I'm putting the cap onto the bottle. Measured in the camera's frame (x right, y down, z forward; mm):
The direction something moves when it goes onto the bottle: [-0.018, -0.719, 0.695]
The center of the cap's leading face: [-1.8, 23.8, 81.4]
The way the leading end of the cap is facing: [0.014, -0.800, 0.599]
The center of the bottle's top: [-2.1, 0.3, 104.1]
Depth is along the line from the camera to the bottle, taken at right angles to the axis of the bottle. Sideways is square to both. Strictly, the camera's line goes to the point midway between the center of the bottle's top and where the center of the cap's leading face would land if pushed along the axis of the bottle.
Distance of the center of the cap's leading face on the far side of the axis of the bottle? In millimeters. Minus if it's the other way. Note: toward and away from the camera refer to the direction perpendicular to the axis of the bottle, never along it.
0.0
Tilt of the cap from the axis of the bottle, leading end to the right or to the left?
right
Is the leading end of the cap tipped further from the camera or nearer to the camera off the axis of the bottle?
nearer
